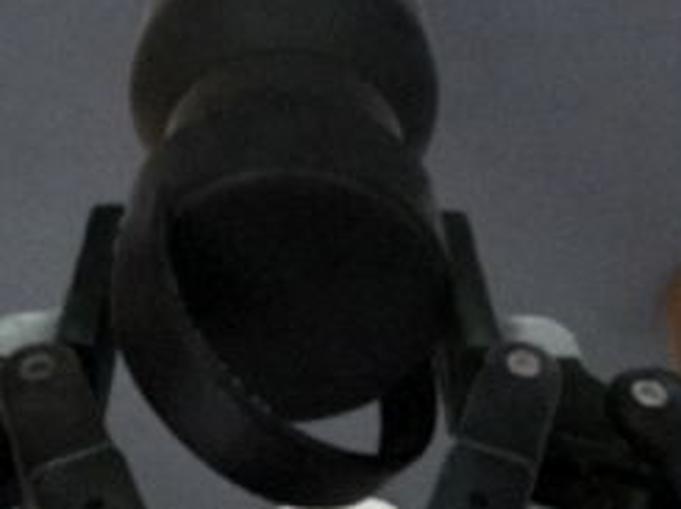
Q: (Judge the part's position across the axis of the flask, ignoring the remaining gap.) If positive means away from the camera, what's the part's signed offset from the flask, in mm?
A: -4 mm
